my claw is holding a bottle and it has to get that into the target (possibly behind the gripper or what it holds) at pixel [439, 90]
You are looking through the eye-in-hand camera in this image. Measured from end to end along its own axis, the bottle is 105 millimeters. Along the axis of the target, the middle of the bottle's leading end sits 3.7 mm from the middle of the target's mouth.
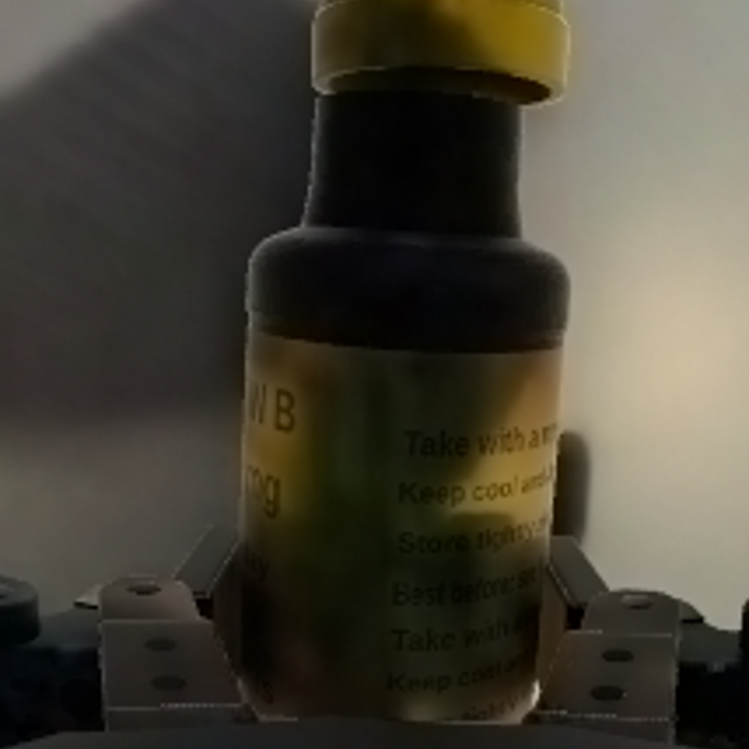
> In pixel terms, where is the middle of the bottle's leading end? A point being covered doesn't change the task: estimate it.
(419, 107)

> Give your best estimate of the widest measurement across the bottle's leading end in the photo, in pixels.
207 px

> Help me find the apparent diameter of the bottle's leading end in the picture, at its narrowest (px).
30 px

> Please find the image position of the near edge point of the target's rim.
(441, 67)

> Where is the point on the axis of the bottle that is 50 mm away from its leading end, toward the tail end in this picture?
(401, 429)

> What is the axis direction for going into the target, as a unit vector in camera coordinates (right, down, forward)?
[0.04, -1.00, 0.06]

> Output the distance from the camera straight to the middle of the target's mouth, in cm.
15.4 cm

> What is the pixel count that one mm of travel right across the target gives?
6.2

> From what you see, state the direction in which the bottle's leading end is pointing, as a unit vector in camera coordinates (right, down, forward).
[0.06, -1.00, 0.04]

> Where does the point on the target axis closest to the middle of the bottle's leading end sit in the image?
(438, 113)

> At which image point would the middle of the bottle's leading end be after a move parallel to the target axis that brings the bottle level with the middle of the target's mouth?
(420, 84)

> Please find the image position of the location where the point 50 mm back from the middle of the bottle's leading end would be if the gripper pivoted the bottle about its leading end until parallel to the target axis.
(406, 431)

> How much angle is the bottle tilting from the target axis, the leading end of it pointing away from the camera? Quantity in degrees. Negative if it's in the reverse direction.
-1

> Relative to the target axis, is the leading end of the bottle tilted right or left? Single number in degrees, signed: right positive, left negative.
1

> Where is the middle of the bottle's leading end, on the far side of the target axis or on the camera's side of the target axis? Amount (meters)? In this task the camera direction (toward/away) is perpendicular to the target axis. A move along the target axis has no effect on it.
Hard to tell from this view: somewhere between 0.0150 m to the camera's side and 0.0020 m to the camera's side. I'd look again from closer, or from another side.
